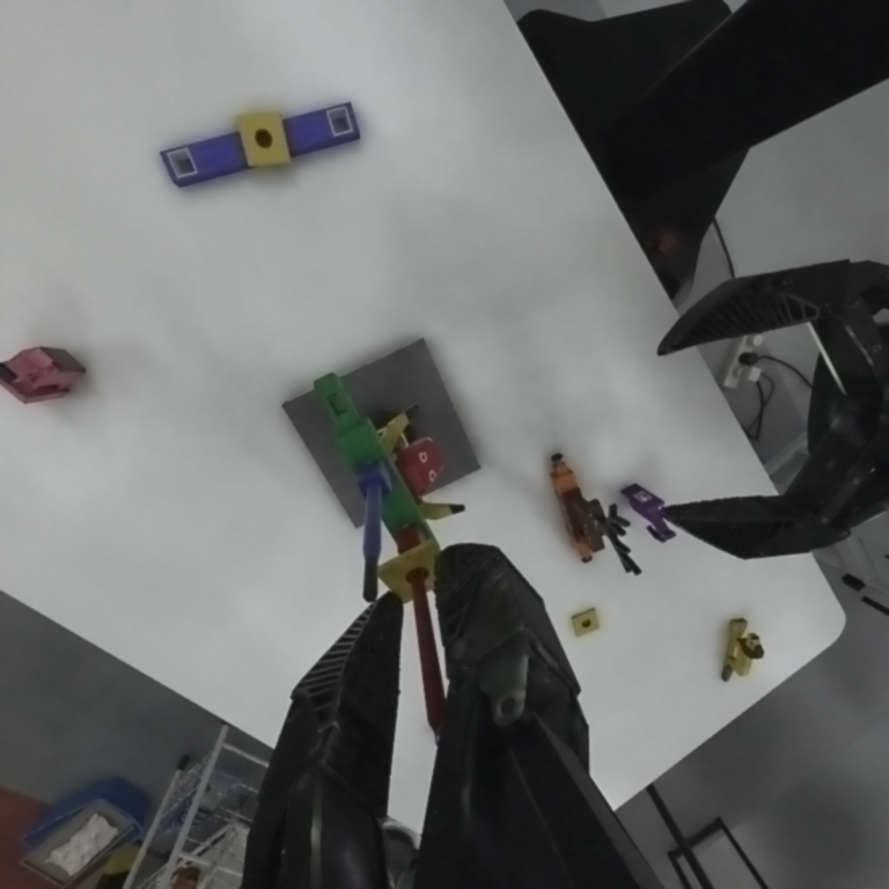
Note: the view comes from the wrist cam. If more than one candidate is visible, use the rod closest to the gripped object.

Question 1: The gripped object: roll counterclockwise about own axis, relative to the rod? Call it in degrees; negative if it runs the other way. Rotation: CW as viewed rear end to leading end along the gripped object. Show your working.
Across its leading end, its midline runs from (388, 584) to (443, 555)
Matched to the rod, that would run from (388, 583) to (443, 556)
So it's rolled about 1° counterclockwise
=> +1
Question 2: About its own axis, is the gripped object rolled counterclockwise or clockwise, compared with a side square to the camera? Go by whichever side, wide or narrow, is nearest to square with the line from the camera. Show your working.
Across its leading end, its midline runs from (388, 584) to (443, 555)
Square to the camera, that would run from (386, 579) to (445, 560)
So it's rolled about 16° counterclockwise
=> Counterclockwise
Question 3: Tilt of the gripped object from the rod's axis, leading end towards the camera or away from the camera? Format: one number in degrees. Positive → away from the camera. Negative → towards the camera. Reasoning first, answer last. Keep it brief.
Leading end at (416, 569)
10 mm back along its center line: (420, 587)
If it were straight, that would be at (418, 583)
The difference has a component of 5.5 px away from the camera
At about 1.97 px/mm, that's 5.5 / 1.97 = 2.8 mm
Its rear end leans asin(2.8 / 10) = 16° that way, so its leading end points towards the camera
=> -16
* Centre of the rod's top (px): (413, 555)
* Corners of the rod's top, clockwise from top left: (396, 551), (419, 540), (430, 559), (408, 570)
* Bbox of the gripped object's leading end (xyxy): [373, 537, 454, 599]
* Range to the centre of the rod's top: 19.3 cm
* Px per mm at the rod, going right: 2.1
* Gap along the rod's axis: 11.6 mm
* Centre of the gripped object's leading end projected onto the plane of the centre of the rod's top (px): (414, 555)
